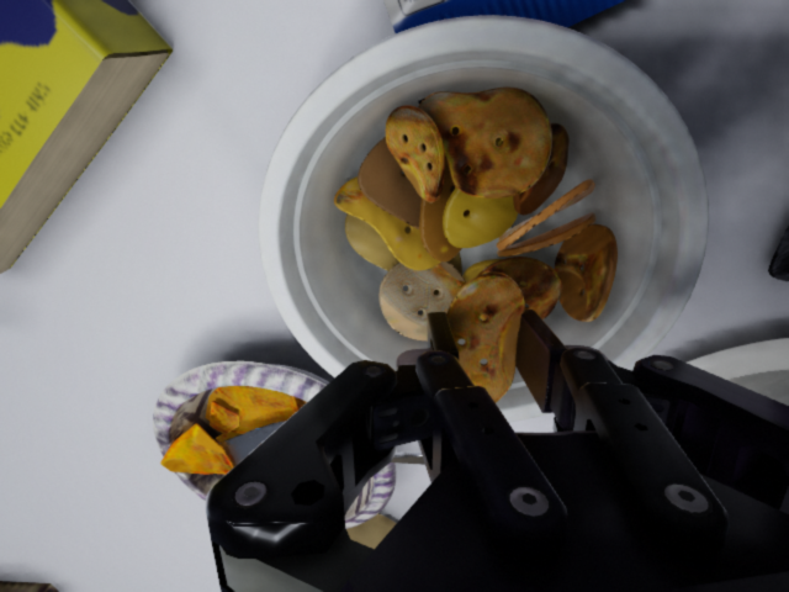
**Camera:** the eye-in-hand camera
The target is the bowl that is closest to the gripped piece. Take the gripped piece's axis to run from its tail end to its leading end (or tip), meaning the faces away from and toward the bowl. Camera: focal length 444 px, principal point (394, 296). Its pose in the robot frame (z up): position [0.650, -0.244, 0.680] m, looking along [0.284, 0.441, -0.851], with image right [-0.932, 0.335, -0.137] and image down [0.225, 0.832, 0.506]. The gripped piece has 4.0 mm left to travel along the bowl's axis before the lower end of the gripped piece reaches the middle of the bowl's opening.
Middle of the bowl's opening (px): (465, 271)
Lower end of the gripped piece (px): (478, 341)
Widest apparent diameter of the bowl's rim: 406 px
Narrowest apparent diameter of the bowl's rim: 361 px
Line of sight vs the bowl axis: 27°
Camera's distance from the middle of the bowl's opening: 16.3 cm
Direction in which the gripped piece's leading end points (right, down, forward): [0.09, -0.37, 0.93]
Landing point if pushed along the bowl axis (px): (478, 335)
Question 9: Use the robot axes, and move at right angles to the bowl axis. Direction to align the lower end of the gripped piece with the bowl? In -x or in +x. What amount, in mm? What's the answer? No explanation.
-x, 2.6 mm
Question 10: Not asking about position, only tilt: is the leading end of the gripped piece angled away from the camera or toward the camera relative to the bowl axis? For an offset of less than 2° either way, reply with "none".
Away
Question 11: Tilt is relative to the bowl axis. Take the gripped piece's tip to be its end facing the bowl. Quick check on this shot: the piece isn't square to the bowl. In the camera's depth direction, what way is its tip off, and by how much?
Away from the camera, 9°
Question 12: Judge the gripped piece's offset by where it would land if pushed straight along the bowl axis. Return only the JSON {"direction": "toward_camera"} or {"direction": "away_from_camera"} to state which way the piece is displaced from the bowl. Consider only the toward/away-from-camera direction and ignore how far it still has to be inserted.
{"direction": "away_from_camera"}
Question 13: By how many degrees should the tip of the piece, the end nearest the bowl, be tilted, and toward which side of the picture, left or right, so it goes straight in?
4° to the right
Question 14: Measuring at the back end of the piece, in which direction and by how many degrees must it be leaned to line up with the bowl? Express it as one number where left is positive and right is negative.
+4°
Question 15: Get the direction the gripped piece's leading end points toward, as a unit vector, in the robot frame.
[0.10, 0.13, -0.99]
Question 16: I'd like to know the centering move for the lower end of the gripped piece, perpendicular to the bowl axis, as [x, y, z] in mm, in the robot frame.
[-2.6, -28.5, 0.0]
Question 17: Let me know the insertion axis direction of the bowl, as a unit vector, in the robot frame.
[0.00, 0.00, -1.00]
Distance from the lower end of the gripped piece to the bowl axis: 28.6 mm
